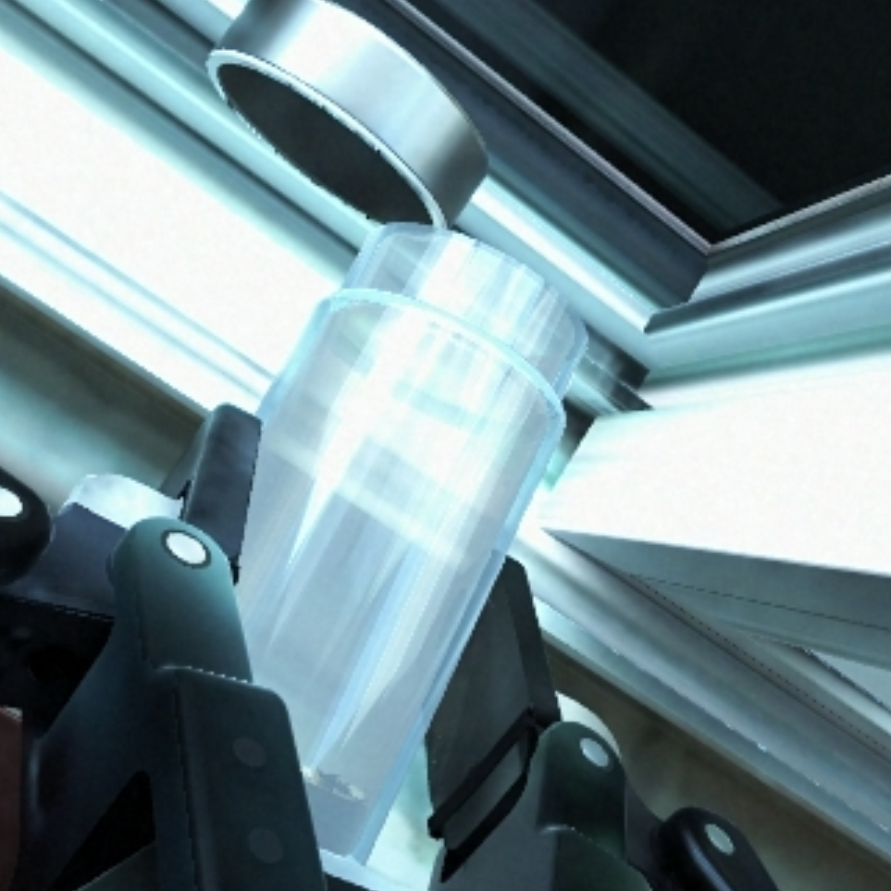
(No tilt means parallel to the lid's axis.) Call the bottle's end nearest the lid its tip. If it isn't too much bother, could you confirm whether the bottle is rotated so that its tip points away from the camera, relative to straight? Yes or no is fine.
Yes
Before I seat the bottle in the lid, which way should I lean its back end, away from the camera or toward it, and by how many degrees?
Away from the camera, by 11 degrees.
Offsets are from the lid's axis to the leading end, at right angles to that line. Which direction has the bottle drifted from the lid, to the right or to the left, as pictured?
It has drifted to the right.
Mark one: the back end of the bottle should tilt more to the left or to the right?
left
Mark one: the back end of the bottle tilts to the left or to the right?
right
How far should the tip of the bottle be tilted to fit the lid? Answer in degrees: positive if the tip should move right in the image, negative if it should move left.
+6°
